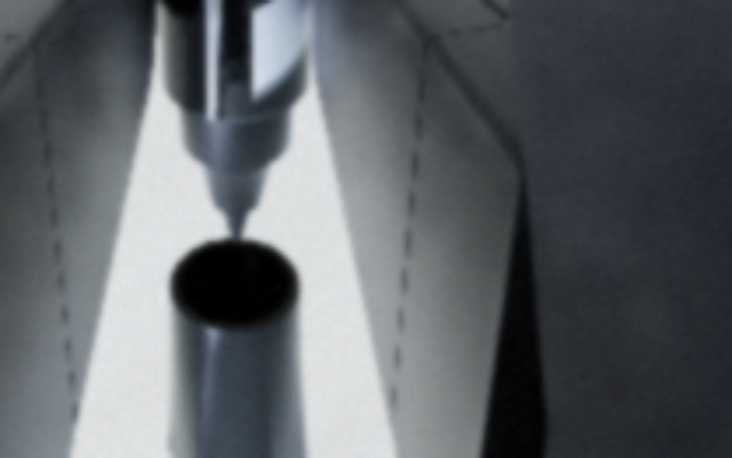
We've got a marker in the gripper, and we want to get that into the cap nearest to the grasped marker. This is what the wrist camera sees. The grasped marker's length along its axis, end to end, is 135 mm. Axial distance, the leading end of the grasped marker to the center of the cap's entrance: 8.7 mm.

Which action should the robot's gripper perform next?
It's lined up and straight, so guide it straight in.
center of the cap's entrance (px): x=234, y=283
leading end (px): x=236, y=237
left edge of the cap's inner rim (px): x=178, y=283
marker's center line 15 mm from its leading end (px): x=235, y=133
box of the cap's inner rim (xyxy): [178, 244, 290, 324]
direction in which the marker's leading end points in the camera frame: [0.06, 0.74, 0.67]
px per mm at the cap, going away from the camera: 6.5
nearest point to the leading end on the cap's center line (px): x=233, y=227
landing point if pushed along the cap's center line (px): x=237, y=293
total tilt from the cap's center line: 1 degree
